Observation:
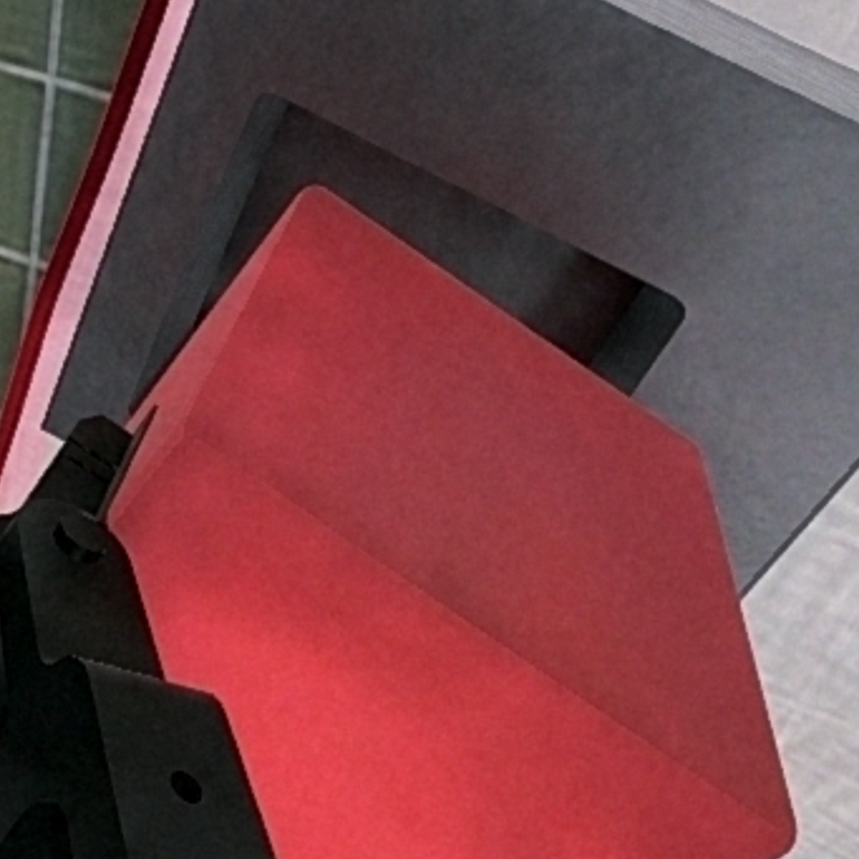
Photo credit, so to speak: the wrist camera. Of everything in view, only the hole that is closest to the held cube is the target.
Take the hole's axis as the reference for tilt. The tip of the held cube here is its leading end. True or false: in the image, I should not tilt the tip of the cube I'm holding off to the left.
True
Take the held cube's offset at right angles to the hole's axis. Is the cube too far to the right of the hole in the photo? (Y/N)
Y
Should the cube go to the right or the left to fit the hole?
It should go to the left.
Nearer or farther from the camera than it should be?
farther
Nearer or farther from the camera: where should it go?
nearer
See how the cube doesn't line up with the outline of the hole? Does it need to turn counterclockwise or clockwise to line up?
counterclockwise
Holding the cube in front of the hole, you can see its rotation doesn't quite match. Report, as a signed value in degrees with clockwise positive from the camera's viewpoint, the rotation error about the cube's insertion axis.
+11 degrees
